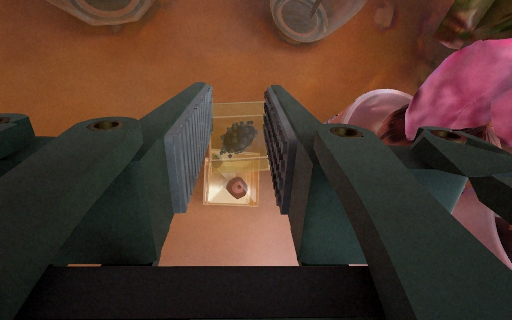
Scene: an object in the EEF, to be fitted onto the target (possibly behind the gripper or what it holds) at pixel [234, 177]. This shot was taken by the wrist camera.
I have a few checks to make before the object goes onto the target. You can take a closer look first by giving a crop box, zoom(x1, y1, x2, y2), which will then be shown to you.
zoom(140, 80, 320, 260)
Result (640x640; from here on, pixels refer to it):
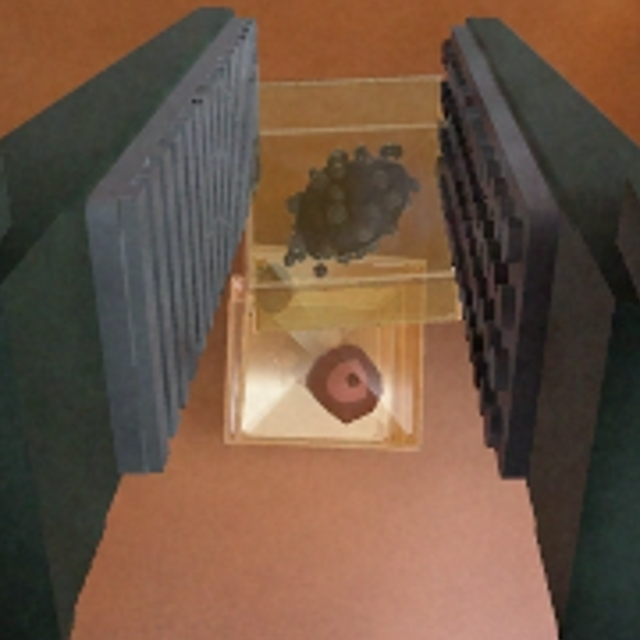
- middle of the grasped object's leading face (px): [351, 224]
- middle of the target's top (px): [335, 346]
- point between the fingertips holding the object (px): [348, 107]
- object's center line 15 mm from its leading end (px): [350, 178]
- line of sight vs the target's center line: 12°
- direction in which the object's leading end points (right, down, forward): [-0.06, 0.34, 0.94]

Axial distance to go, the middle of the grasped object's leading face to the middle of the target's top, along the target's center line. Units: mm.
Can't tell exactly when looking along the axis: roughly 11 to 27 mm. A look from the side would help.
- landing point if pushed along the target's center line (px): [331, 251]
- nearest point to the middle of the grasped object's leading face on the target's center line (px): [355, 331]

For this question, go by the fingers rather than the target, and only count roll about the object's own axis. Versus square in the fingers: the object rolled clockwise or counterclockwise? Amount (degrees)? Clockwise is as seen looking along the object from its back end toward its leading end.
counterclockwise, 5°

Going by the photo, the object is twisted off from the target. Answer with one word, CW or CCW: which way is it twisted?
CCW

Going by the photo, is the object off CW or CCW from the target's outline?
It's off 6° CCW.

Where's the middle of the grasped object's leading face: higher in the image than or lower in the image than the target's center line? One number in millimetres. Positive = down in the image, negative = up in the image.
-16

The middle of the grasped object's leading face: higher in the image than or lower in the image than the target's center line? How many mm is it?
higher, 16 mm

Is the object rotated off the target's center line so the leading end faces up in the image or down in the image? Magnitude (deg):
down, 8°

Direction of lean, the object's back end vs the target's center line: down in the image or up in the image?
up

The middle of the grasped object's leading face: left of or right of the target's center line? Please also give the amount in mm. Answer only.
left, 1 mm

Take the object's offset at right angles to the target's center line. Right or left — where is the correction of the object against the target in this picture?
Right

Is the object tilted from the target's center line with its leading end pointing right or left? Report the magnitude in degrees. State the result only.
right, 11°

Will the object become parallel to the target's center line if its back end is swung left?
no
